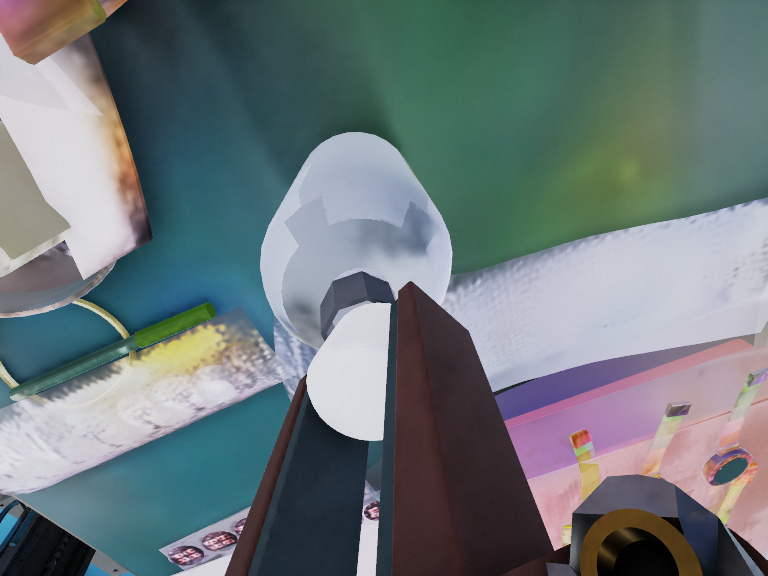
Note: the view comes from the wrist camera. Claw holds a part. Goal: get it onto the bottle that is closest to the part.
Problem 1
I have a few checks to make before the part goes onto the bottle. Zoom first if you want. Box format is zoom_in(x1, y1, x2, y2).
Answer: zoom_in(310, 260, 500, 450)
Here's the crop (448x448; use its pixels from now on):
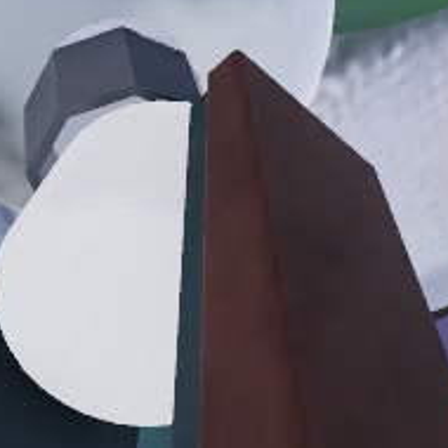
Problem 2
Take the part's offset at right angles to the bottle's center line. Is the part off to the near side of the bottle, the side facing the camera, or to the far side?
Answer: far
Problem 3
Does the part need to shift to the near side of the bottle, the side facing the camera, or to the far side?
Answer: near
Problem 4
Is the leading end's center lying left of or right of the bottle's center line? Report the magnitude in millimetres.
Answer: 3.9 mm right
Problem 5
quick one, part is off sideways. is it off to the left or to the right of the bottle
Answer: to the right
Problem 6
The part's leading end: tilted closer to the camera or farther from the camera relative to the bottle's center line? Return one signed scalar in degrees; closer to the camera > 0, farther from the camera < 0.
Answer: -7.5
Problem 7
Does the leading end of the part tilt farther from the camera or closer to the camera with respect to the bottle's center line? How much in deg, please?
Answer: 7.5° farther
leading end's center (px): (173, 214)
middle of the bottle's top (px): (128, 171)
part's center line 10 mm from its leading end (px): (158, 267)
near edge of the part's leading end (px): (153, 100)
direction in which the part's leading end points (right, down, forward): [0.14, -0.40, 0.91]
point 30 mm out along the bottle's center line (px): (165, 364)
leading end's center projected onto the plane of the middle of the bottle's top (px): (164, 178)
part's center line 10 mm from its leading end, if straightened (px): (187, 273)
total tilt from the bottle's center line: 17.7°
